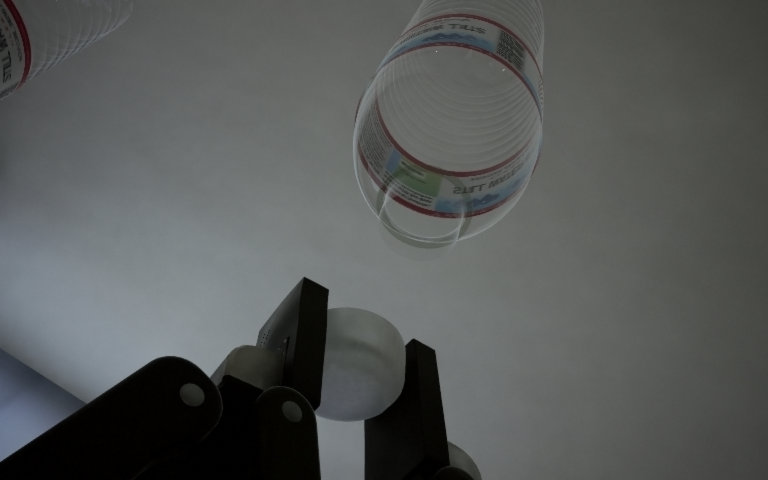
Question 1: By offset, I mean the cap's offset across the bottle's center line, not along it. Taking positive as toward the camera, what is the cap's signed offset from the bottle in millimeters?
-16.8 mm

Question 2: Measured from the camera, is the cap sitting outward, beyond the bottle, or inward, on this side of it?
Outward

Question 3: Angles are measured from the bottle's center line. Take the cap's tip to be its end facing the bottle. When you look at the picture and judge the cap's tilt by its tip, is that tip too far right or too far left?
The tip is too far left.

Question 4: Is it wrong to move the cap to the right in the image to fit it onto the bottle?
No

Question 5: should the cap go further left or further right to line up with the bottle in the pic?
further right

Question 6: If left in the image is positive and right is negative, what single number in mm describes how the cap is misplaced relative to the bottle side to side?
+7.2 mm

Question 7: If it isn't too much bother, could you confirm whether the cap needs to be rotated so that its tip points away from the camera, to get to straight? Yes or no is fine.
No

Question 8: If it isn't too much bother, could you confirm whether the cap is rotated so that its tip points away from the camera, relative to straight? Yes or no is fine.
Yes

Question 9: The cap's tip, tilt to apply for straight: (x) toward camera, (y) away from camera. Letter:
x
